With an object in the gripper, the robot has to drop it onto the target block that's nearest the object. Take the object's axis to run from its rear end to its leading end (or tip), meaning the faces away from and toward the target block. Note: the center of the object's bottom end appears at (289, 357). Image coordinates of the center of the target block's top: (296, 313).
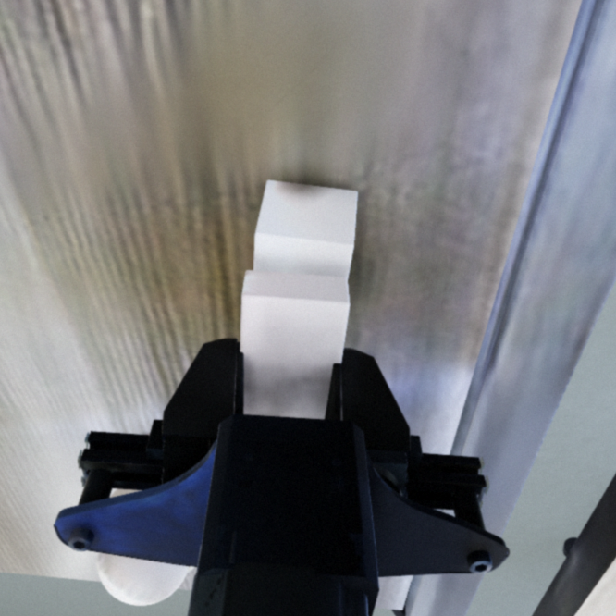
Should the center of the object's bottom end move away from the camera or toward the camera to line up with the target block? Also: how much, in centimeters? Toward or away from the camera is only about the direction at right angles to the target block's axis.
0.0 cm

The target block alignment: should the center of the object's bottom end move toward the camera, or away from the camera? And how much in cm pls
0.0 cm

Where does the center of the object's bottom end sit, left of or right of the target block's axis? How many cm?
0.0 cm

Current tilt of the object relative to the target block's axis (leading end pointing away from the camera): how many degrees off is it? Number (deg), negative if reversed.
12.3

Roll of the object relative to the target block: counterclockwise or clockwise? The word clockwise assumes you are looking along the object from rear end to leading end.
Counterclockwise

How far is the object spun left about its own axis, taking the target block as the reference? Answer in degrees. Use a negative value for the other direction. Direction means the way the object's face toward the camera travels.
1.5

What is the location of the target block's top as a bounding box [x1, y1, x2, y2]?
[248, 233, 354, 378]

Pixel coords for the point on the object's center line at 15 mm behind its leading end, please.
(288, 387)

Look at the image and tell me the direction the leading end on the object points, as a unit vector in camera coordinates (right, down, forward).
[0.02, -0.62, 0.78]

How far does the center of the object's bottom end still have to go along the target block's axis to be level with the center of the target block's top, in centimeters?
2.0 cm

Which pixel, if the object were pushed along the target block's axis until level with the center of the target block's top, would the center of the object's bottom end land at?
(295, 313)
